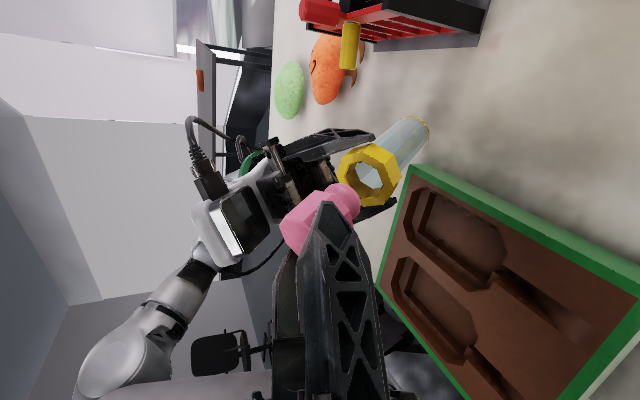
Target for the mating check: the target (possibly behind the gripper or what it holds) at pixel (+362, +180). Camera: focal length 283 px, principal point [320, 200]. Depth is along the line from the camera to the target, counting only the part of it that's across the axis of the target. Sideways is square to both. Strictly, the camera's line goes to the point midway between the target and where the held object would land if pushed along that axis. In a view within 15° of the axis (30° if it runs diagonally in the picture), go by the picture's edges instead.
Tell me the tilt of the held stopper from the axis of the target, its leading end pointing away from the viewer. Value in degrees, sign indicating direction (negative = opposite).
-6.3

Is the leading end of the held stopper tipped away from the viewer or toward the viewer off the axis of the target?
toward
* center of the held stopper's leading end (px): [345, 197]
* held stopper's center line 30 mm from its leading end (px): [311, 231]
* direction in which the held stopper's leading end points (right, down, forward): [0.60, -0.55, 0.58]

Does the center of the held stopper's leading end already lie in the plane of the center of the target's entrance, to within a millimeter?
no
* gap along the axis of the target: 22 mm
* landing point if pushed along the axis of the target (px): [364, 179]
